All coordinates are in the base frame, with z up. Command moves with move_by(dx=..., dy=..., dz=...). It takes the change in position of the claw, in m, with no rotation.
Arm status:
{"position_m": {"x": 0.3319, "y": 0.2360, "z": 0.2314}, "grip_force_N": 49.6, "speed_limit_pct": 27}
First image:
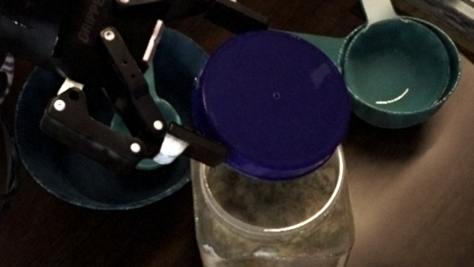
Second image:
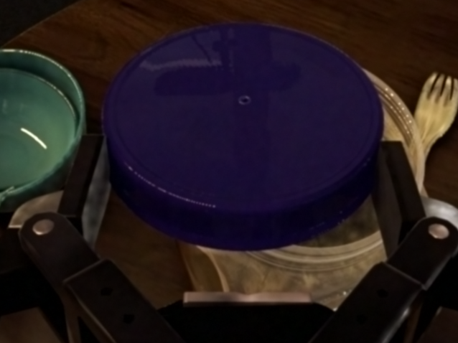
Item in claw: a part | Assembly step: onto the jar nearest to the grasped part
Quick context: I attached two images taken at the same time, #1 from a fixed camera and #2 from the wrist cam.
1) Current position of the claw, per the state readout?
{"x": 0.3319, "y": 0.2360, "z": 0.2314}
